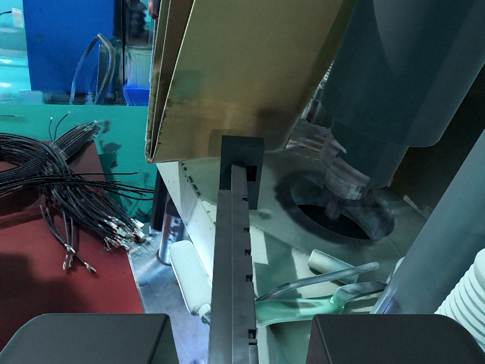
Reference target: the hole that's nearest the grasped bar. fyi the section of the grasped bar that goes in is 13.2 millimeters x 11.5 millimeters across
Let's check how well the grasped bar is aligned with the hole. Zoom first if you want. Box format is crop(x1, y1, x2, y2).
crop(180, 130, 280, 230)
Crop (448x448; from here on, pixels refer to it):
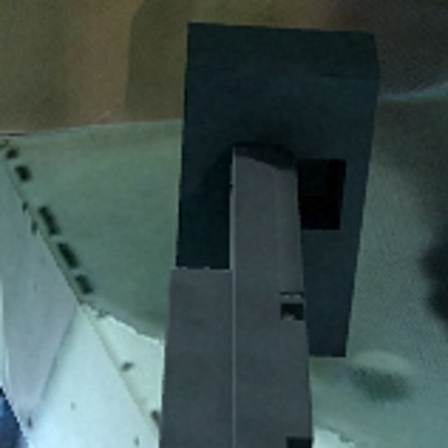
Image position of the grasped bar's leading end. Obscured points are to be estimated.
(262, 178)
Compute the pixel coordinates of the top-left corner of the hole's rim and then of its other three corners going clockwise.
(270, 156), (347, 160), (339, 230), (264, 227)
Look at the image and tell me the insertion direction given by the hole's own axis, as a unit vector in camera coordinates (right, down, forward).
[-0.02, -0.56, 0.83]
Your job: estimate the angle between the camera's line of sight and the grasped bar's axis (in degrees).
29 degrees
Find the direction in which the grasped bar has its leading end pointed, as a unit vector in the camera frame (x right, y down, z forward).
[-0.02, -0.52, 0.86]
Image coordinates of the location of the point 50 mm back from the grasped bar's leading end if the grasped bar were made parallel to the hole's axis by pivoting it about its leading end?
(266, 343)
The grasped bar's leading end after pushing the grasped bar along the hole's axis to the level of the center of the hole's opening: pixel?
(261, 165)
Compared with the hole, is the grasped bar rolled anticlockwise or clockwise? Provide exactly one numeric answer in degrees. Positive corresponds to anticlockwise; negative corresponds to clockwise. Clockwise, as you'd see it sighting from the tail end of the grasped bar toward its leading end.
1
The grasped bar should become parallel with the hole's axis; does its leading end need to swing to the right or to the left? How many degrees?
0 degrees
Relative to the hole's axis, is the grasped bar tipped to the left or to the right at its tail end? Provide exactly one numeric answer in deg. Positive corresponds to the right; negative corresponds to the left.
0
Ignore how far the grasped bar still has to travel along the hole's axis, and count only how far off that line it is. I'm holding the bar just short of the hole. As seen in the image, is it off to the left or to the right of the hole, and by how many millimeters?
To the left, 8.1 mm
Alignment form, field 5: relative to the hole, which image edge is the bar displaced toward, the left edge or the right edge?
Left edge
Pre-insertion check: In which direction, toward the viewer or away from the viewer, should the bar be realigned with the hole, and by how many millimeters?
Away from the viewer, 7.0 mm
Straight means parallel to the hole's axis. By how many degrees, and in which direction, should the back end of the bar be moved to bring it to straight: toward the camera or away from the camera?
3°, away from the camera
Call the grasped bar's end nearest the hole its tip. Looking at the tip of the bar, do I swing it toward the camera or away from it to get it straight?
Toward
